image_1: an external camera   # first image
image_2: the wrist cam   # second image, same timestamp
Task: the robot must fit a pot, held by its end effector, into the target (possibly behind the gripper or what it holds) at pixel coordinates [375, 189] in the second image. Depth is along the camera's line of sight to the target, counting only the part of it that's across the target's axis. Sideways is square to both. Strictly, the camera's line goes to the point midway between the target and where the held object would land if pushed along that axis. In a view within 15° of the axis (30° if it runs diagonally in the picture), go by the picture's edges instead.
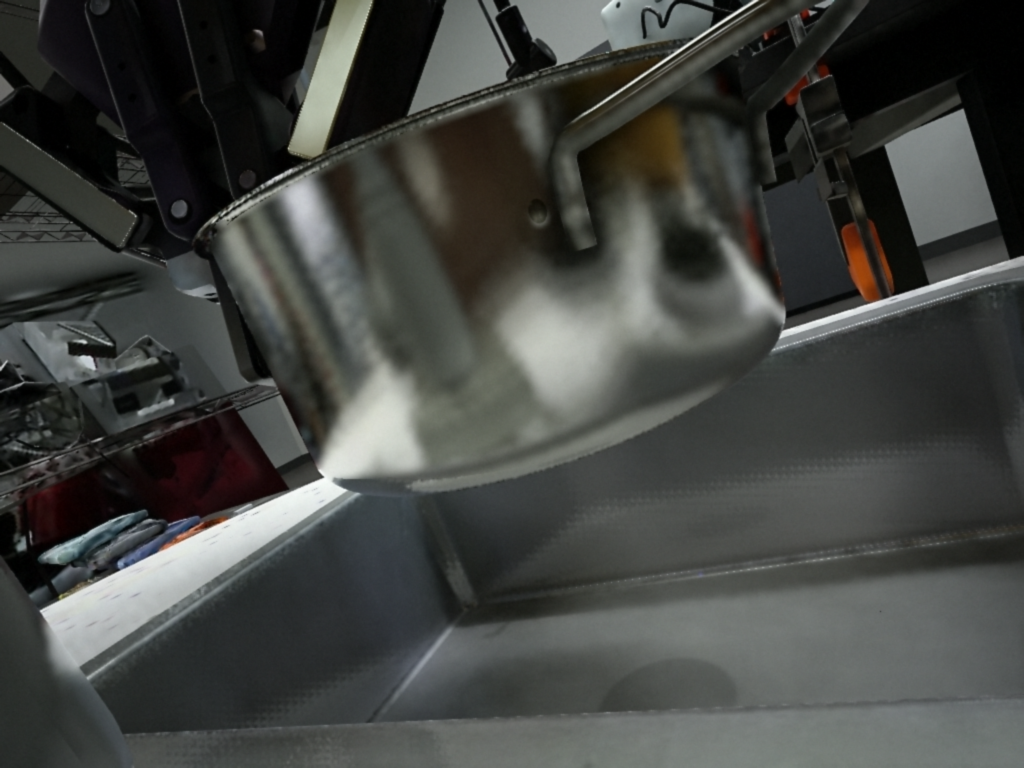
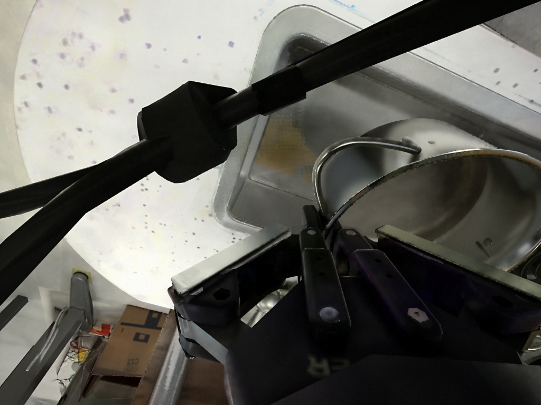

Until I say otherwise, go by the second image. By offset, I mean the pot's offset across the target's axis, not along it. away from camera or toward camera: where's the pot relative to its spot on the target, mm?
toward camera, 7 mm
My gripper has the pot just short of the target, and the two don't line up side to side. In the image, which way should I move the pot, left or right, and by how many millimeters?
Left, 8 mm
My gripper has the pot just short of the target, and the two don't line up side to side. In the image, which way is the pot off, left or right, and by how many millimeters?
Right, 8 mm
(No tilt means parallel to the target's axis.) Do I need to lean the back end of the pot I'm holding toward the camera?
Yes.
